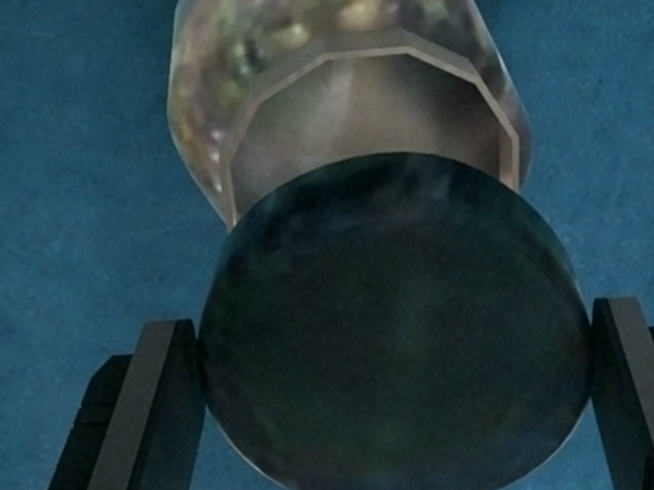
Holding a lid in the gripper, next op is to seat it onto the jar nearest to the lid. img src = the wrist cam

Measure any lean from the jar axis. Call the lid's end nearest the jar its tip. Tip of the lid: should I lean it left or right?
Left.

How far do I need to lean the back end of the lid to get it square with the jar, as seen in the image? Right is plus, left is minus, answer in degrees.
8.0°

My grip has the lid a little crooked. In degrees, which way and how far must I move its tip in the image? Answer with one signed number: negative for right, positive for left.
8.0°

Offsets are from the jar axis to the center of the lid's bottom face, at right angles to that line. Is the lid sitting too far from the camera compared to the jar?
Yes

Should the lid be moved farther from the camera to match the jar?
No

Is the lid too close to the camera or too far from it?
Too far

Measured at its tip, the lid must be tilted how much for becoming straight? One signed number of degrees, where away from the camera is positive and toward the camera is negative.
+2.2°

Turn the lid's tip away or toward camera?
away
